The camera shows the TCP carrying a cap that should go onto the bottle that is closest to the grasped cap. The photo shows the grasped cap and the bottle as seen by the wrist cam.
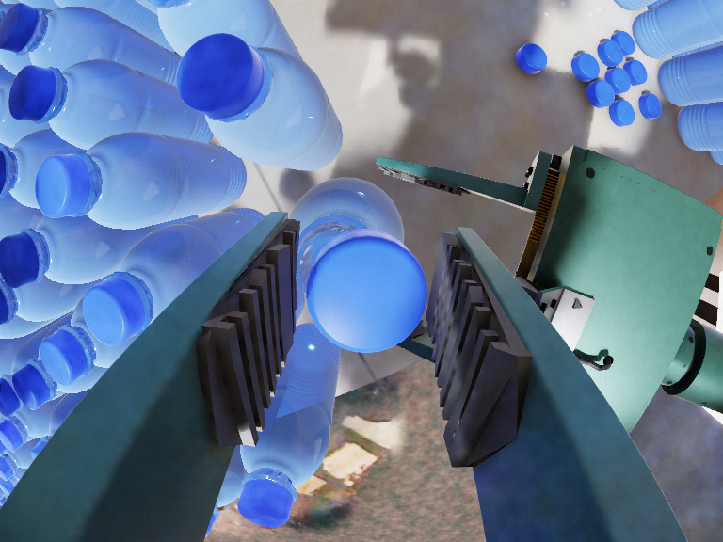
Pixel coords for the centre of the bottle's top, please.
[333, 269]

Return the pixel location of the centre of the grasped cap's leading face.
[364, 284]

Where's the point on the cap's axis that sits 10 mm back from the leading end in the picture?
[367, 294]

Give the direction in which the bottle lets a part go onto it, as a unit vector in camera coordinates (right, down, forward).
[0.02, -0.26, 0.97]

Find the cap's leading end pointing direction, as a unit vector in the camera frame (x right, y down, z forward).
[-0.05, -0.21, 0.98]

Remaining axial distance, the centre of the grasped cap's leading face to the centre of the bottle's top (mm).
17.0 mm

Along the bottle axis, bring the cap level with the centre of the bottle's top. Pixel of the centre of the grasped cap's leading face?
[365, 268]

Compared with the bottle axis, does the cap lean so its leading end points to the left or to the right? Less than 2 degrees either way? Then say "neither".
Left

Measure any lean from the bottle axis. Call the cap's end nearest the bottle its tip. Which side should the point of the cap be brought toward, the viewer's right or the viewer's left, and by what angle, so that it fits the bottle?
The viewer's right, 3.8°

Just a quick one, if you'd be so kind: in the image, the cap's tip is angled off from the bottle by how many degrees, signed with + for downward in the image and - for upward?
+2.7°

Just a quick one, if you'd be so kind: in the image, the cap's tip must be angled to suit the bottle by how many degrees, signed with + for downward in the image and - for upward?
-2.7°

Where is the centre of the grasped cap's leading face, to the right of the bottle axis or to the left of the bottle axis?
Right

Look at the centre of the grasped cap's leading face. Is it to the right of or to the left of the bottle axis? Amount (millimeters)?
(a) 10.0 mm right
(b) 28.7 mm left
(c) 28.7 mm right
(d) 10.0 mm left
a

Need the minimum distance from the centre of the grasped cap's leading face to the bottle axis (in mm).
10.0 mm
